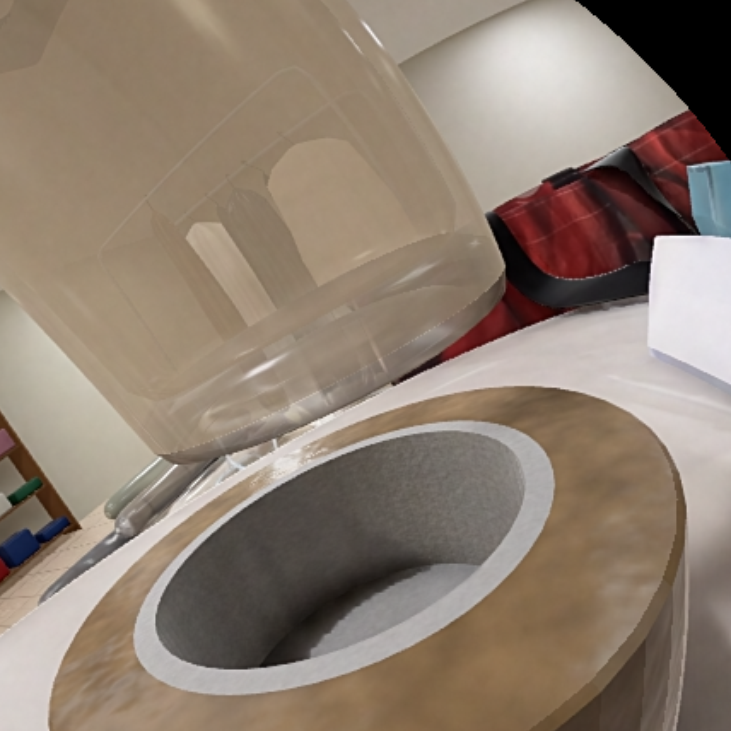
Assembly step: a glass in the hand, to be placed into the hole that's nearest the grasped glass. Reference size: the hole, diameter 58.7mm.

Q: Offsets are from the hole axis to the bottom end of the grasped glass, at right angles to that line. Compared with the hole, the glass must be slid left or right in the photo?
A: Left
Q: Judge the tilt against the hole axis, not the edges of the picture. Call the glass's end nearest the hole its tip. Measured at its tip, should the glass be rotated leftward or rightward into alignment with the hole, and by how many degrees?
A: Leftward, 2°
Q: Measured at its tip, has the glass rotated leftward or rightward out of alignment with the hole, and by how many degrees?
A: Rightward, 2°
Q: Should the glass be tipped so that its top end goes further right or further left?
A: right
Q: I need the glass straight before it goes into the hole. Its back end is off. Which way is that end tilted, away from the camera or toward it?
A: Toward the camera.
